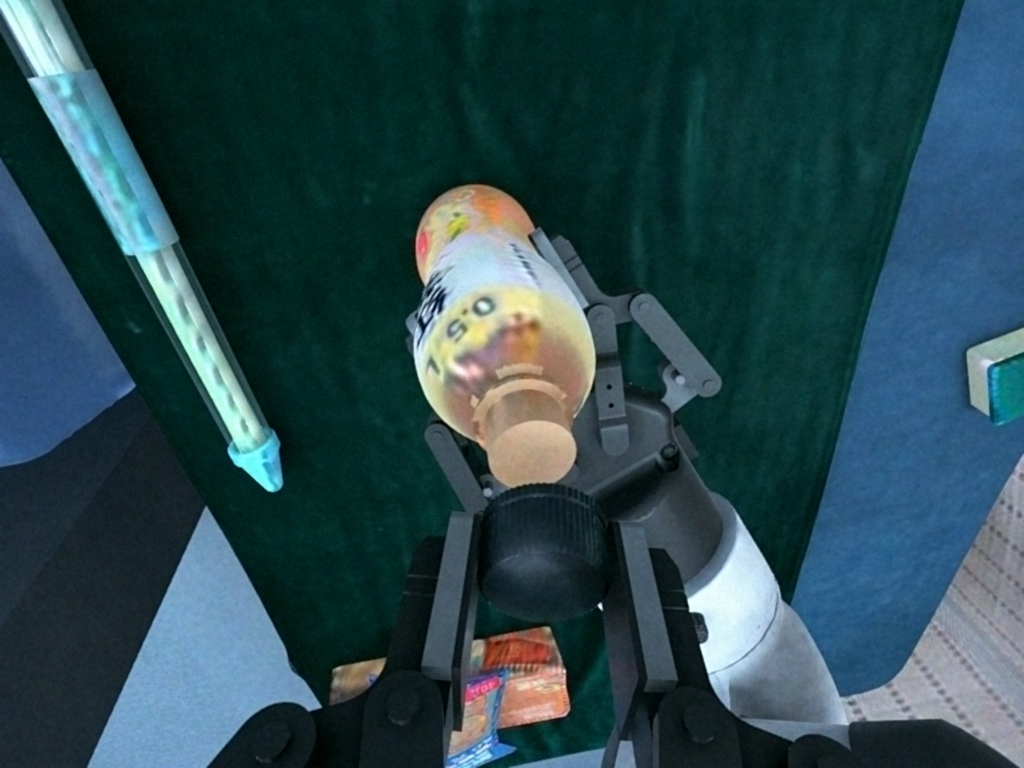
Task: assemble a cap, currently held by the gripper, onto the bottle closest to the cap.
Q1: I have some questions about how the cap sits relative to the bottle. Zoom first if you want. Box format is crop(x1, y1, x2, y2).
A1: crop(440, 370, 730, 660)
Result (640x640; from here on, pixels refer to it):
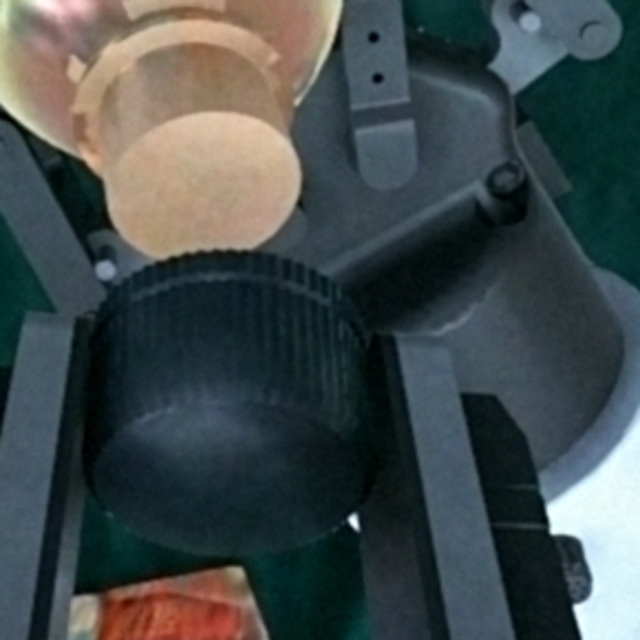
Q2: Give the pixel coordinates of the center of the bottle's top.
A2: (205, 191)
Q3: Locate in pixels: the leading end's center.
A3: (227, 343)
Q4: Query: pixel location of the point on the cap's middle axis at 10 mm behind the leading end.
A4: (227, 422)
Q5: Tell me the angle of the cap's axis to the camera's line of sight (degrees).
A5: 51
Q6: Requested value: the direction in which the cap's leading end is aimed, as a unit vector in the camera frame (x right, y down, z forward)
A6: [0.04, -0.60, 0.80]
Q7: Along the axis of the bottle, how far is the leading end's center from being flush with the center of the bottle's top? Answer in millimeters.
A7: 24.3 mm
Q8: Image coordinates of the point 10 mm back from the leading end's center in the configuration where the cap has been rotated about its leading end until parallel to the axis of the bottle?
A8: (245, 417)
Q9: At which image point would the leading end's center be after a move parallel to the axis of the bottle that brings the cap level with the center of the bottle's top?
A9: (190, 197)
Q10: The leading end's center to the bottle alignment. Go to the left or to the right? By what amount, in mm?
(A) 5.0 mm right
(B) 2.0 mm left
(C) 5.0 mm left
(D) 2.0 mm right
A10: D
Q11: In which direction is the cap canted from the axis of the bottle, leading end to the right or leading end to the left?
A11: Right
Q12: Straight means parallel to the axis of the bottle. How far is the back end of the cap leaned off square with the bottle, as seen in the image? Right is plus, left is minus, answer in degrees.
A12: -11°
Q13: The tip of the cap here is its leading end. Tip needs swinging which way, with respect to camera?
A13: Away from the camera.
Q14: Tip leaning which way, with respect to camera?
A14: Toward the camera.
